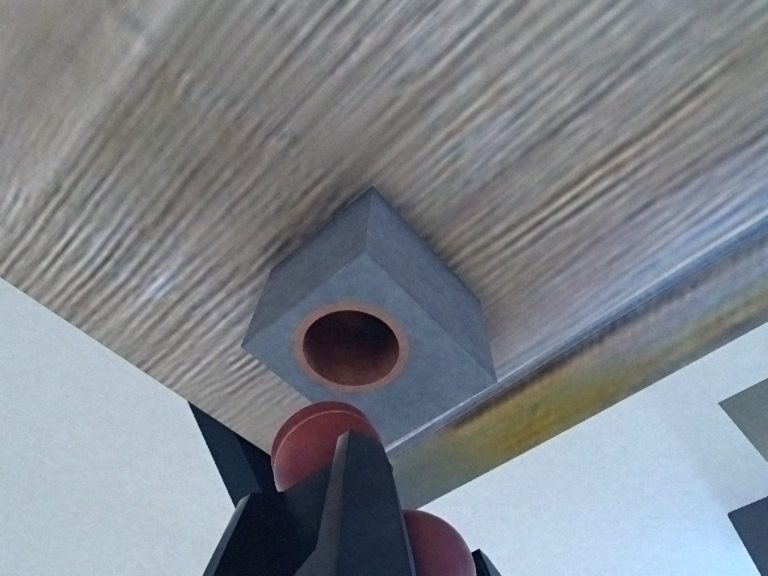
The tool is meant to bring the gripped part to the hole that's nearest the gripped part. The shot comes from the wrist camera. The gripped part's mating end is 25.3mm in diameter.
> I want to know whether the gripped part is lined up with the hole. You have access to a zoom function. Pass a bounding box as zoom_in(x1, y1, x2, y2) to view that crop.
zoom_in(190, 270, 450, 530)
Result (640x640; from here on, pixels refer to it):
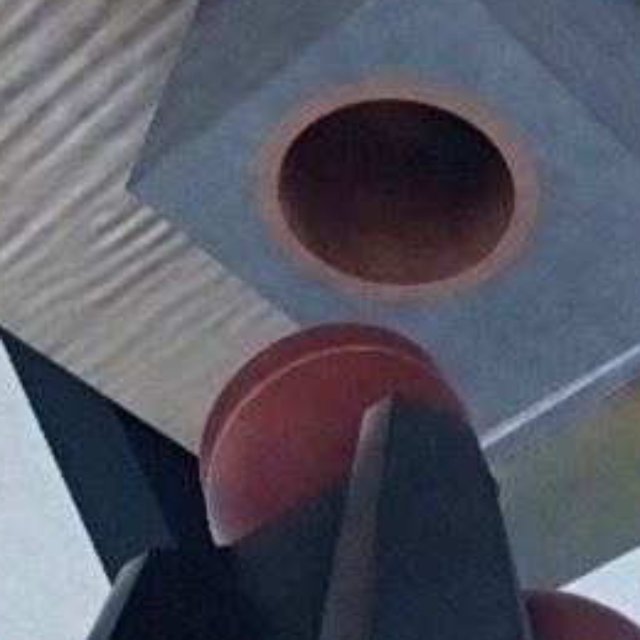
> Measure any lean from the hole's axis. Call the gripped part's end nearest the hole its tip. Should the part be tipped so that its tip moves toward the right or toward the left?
Its tip should move toward the right.
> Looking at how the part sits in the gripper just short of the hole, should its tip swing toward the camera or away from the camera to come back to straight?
Its tip should swing 21° toward the camera.
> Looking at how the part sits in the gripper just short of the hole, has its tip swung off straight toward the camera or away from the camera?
Its tip has swung 21° away from the camera.
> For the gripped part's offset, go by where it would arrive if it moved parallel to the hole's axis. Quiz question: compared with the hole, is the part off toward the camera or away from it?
Away from it
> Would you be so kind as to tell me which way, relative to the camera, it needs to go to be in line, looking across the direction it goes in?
Toward the camera
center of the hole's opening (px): [396, 196]
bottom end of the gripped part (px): [328, 437]
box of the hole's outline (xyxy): [277, 99, 515, 284]
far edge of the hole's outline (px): [382, 283]
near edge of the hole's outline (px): [410, 100]
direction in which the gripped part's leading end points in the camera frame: [-0.33, -0.25, 0.91]
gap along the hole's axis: 35.8 mm
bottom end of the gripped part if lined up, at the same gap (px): [365, 434]
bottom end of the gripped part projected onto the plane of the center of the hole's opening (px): [365, 199]
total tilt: 27°
